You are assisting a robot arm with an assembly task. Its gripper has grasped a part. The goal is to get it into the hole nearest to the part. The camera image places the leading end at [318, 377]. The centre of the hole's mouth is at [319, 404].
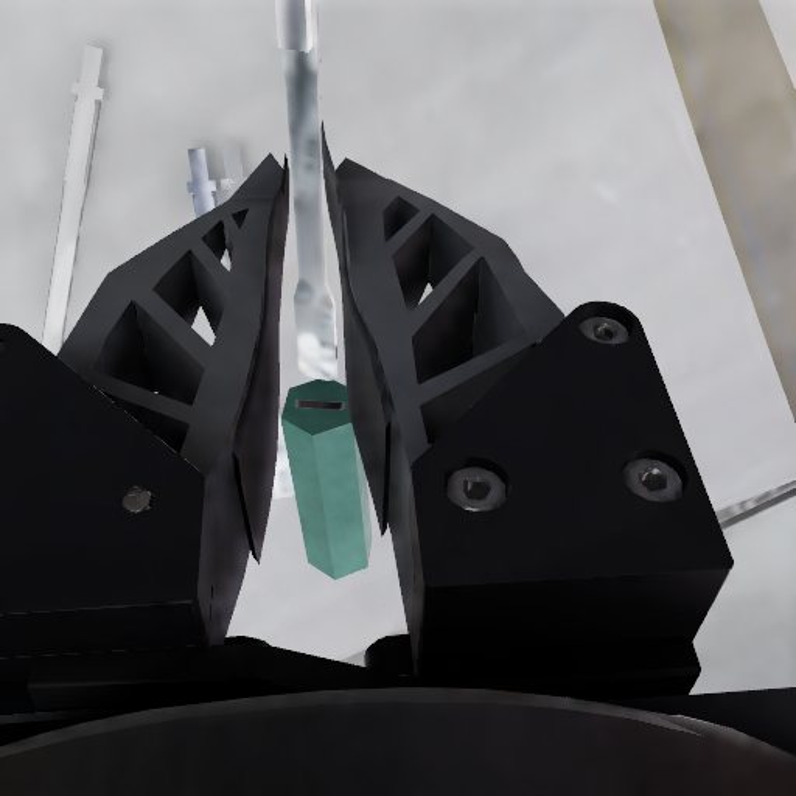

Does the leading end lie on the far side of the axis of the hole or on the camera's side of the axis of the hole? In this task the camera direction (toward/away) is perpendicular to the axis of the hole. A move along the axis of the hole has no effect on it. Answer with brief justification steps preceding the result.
Leading end at [318, 377], hole at [319, 404]
Gap along the axis ≈ 3.1 mm
Pushed straight in, it lands at [319, 388]
Its miss has a component of 16.2 px away from the camera
Scale that way ≈ 3.7 px/mm
Offset = 16.2 / 3.7 = 4.4 mm
Answer: Far side
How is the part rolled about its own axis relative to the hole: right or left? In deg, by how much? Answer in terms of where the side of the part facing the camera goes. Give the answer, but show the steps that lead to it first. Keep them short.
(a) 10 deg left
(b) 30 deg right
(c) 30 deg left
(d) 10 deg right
Across its leading end, its midline runs from [299, 373] to [337, 381]
Matched to the hole, that would run from [298, 375] to [337, 379]
So it's rolled about 10° left
Answer: a
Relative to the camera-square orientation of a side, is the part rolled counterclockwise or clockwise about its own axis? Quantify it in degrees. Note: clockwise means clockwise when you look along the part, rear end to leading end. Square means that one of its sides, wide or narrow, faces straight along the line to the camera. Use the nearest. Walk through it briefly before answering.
Across its leading end, its midline runs from [299, 373] to [337, 381]
Square to the camera, that would run from [297, 378] to [338, 376]
So it's rolled about 22° clockwise
Answer: Clockwise, 22 deg
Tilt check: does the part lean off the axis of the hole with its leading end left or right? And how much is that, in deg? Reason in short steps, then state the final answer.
Leading end at [318, 377]
50 mm back along its center line: [305, 147]
If it were straight, that would be at [286, 151]
The difference has a component of 19.2 px right
At about 6.46 px/mm, that's 19.2 / 6.46 = 3.0 mm
Its rear end leans asin(3.0 / 50) = 3° that way, so its leading end points left
Answer: Left, 3 deg
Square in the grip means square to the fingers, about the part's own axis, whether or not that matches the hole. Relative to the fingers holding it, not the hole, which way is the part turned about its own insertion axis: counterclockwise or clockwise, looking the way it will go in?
Clockwise
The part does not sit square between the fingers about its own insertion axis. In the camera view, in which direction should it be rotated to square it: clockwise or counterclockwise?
Counterclockwise
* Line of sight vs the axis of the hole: 43 deg
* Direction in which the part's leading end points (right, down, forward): [-0.02, 0.70, 0.71]
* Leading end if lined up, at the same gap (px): [318, 393]
